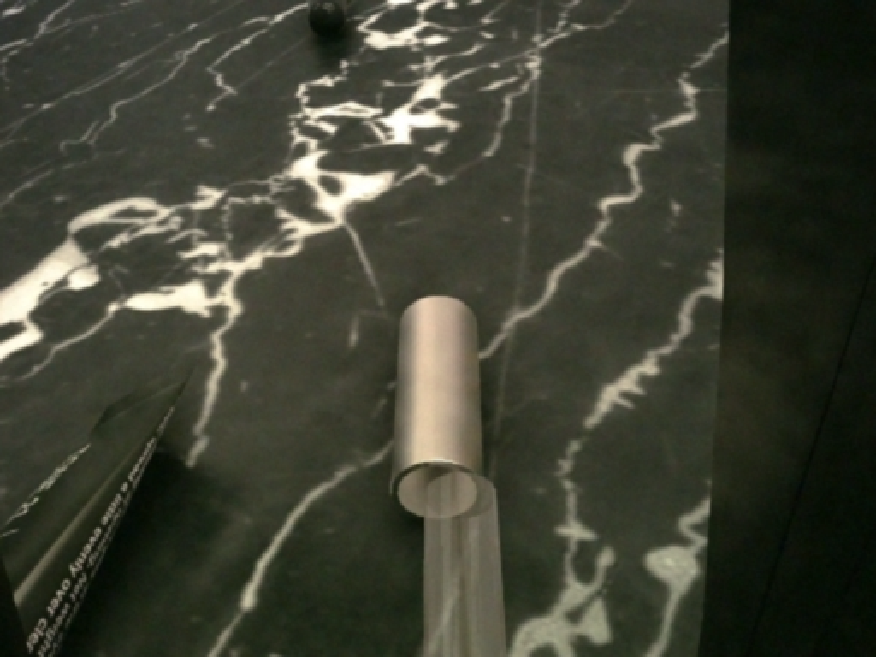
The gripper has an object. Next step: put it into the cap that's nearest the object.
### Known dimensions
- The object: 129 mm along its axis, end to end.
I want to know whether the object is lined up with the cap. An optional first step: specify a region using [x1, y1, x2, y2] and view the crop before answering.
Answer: [320, 407, 570, 657]
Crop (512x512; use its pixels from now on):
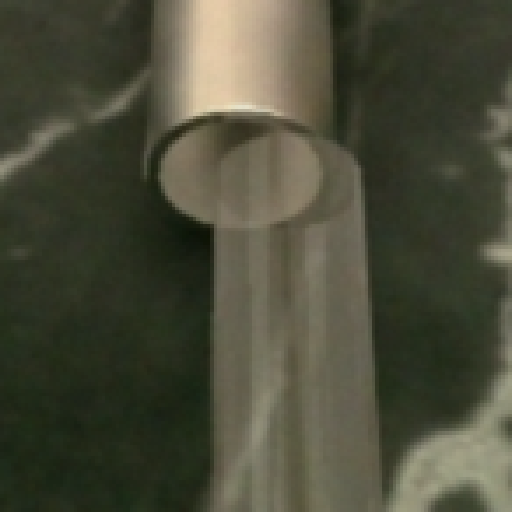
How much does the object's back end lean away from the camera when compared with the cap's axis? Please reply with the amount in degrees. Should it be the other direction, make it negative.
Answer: 1
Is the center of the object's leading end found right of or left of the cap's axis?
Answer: right
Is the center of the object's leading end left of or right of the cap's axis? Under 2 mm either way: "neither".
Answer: right
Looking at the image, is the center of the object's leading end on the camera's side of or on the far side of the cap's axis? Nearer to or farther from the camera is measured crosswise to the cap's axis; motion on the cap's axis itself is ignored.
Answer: camera's side
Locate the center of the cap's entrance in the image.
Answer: (240, 175)
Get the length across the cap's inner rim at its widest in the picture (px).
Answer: 162
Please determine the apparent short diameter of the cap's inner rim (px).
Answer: 107
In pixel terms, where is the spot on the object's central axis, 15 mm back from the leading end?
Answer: (292, 360)
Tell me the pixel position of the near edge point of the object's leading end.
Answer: (288, 132)
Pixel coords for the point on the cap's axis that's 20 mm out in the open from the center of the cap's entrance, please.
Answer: (238, 409)
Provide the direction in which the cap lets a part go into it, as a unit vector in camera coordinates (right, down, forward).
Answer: [0.01, -0.64, 0.77]
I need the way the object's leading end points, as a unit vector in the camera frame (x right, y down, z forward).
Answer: [0.00, -0.66, 0.76]
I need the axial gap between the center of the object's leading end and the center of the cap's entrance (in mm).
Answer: 2.7
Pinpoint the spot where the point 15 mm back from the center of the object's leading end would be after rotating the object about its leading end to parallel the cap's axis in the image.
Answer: (290, 357)
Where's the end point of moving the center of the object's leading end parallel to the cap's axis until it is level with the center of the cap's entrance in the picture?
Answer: (287, 152)
